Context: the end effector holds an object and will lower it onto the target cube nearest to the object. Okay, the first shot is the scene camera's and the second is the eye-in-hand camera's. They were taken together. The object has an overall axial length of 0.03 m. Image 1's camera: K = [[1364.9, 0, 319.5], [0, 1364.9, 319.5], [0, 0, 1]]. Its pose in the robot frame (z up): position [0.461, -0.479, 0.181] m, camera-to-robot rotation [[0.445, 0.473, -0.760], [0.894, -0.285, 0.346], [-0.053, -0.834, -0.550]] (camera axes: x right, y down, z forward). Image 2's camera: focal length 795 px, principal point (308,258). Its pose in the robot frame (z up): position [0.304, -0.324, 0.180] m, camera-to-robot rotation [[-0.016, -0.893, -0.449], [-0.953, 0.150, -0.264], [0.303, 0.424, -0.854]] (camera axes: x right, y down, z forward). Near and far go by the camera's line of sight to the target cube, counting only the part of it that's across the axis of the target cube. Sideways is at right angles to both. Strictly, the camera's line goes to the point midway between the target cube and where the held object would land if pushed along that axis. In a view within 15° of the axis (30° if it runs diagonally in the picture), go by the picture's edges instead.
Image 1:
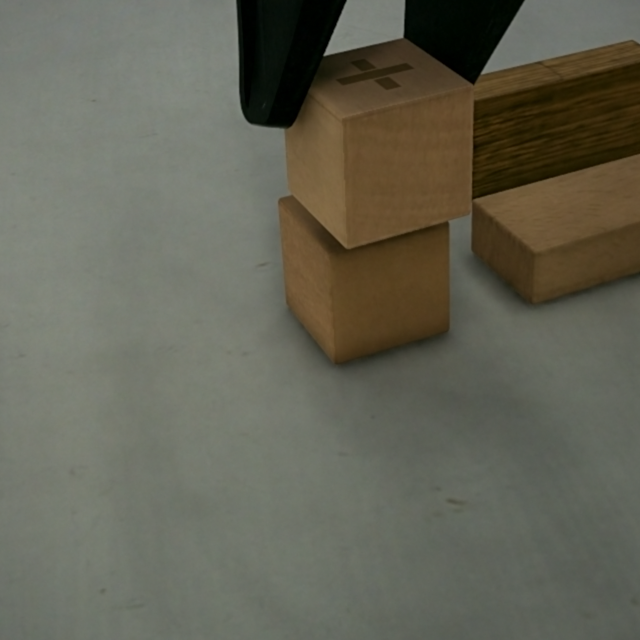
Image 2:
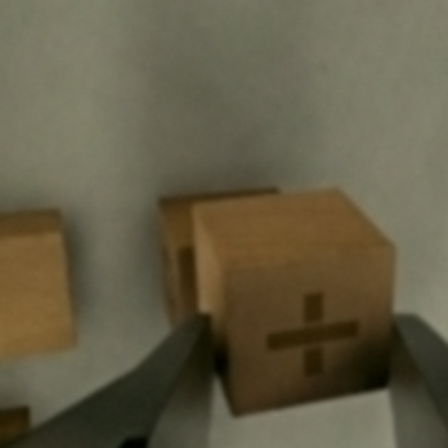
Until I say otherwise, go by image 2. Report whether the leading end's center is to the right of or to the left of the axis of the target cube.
right

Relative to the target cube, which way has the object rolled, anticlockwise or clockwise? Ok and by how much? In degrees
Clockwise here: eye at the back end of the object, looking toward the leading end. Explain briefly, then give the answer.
Across its leading end, its midline runs from (196,271) to (338,252)
Matched to the target cube, that would run from (196,269) to (338,254)
So it's rolled about 2° anticlockwise
Answer: 2° anticlockwise

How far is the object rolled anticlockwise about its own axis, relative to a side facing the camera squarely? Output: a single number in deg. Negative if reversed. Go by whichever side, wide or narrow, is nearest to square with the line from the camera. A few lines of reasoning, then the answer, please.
Across its leading end, its midline runs from (196,271) to (338,252)
Square to the camera, that would run from (206,299) to (331,223)
So it's rolled about 26° clockwise
Answer: -26

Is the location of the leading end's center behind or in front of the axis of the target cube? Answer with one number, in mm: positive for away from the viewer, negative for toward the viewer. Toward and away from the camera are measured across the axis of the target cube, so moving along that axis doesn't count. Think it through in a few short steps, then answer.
Image 2: leading end at (269,261), target cube at (248,302)
Image 1: leading end at (377,203), target cube at (361,209)
Let g be the gap along the axis, d the offset away from image 2's camera, and s the offset to the right in image 2
s ≈ 8.1 mm
In image 2 it looks -5.5 mm out along the axis: 0.53 g + 0.85 d - 0.04 s = -5.5
In image 1 it looks 1.1 mm out along the axis: 0.88 g + 0.31 d - 0.37 s = 1.1
Solving: g = 8.7 mm, d = -11.5 mm
Answer: -11.5

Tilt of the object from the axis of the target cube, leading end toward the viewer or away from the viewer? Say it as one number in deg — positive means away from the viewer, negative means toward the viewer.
1

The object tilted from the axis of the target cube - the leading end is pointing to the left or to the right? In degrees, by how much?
0°
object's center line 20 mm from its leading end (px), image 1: (376,119)
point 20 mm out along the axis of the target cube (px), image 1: (358,129)
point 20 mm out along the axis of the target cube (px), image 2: (272,349)
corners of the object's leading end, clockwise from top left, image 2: (191,201), (339,185), (337,313), (200,335)
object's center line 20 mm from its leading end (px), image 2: (297,307)
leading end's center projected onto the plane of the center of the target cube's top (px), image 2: (258,244)
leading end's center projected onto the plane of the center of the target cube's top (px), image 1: (379,238)

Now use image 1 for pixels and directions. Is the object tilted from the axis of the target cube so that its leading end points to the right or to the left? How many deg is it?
1° left
